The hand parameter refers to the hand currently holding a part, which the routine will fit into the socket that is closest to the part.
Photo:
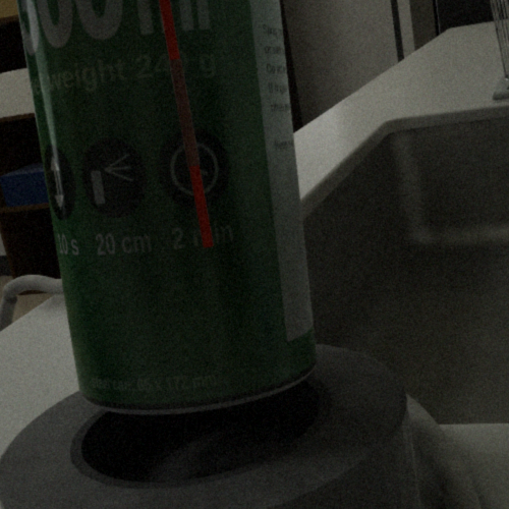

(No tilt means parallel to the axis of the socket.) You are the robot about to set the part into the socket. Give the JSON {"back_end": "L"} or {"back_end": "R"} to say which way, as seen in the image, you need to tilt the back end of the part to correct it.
{"back_end": "L"}
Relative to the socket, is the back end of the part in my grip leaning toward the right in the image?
Yes
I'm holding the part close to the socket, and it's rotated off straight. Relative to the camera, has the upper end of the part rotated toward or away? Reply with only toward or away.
away
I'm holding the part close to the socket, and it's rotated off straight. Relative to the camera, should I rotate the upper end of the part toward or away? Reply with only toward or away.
toward
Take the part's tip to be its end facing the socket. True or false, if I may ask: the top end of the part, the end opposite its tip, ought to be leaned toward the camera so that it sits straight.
True
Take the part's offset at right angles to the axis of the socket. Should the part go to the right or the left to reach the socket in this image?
The left
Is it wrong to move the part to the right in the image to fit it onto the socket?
Yes
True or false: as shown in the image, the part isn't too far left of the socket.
True
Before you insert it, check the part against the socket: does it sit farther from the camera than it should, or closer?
Farther
